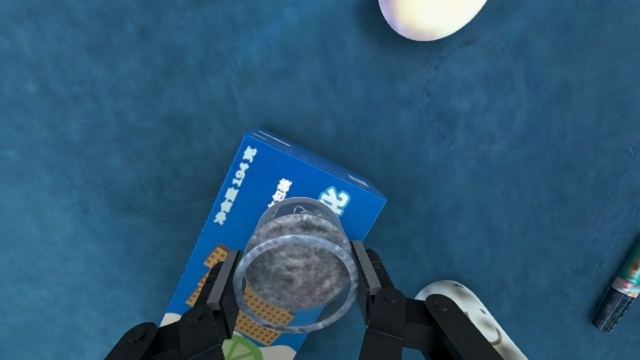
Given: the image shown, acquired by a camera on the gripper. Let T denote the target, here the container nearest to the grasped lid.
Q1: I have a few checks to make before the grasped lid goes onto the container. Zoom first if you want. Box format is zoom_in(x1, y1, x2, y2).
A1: zoom_in(190, 140, 400, 350)
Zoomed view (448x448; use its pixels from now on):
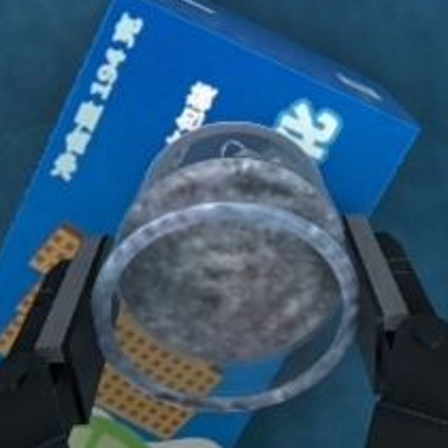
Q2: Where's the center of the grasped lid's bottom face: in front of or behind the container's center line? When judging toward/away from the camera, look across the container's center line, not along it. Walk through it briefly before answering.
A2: Leading end at (228, 298), container at (232, 265)
Gap along the axis ≈ 7.3 mm
Pushed straight on, it lands at (229, 279)
Its miss has a component of 14.3 px away from the viewer
Scale that way ≈ 3.55 px/mm
Offset = 14.3 / 3.55 = 4.0 mm
So: Behind
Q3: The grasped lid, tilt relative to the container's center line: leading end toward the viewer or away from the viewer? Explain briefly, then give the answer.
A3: Leading end at (228, 298)
10 mm back along its center line: (228, 331)
If it were straight, that would be at (228, 326)
The difference has a component of 4.6 px away from the viewer
At about 3.9 px/mm, that's 4.6 / 3.9 = 1.2 mm
Its back end leans asin(1.2 / 10) = 7° that way, so its leading end points toward the viewer
So: Toward
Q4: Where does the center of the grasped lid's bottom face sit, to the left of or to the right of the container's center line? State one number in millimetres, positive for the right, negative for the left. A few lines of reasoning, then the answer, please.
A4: Leading end at (228, 298), container at (232, 265)
Gap along the axis ≈ 7.3 mm
Pushed straight on, it lands at (229, 279)
Its miss has a component of 3.4 px to the left
Scale that way ≈ 4.06 px/mm
Offset = 3.4 / 4.06 = 0.8 mm
So: -0.8
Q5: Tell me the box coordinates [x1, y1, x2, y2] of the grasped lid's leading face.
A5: [97, 188, 354, 390]
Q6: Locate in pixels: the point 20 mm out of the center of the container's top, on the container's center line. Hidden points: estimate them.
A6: (232, 319)
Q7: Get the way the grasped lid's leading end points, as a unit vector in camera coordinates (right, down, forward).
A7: [-0.07, -0.37, 0.92]
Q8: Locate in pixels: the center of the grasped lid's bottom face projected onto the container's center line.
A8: (232, 283)
